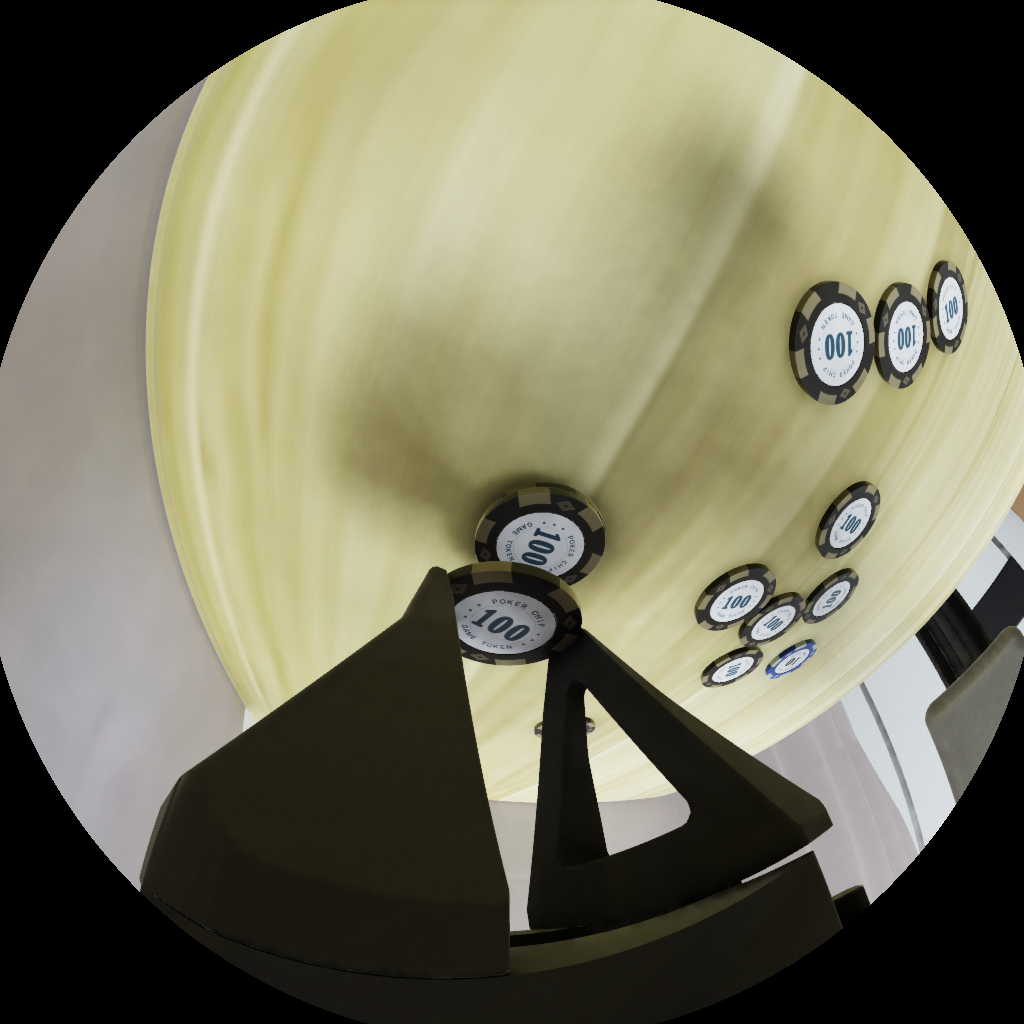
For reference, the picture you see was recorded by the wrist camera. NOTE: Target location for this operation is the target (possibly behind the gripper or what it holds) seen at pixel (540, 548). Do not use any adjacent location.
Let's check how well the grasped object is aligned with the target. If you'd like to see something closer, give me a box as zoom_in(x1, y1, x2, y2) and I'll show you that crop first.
zoom_in(310, 440, 620, 750)
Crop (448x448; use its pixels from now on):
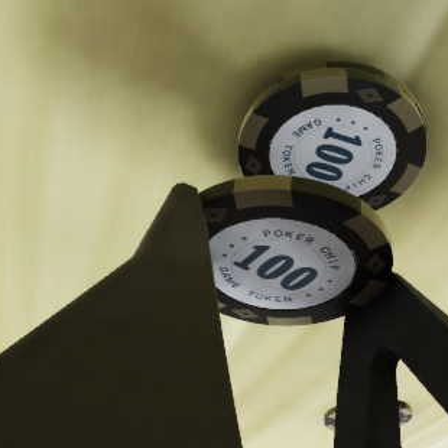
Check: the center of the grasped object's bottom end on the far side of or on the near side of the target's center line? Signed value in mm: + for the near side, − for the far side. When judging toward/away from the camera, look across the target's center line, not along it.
-1.8
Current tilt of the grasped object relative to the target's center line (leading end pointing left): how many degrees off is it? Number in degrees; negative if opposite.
-2
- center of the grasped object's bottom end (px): [279, 254]
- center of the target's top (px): [333, 157]
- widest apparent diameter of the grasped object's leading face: 224 px
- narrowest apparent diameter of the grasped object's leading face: 138 px
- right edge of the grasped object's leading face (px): [391, 253]
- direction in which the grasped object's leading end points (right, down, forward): [0.04, -0.58, 0.81]
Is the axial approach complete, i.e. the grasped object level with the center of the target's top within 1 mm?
no
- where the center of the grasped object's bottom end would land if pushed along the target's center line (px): [281, 165]
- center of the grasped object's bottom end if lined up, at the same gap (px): [340, 246]
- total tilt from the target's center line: 2°
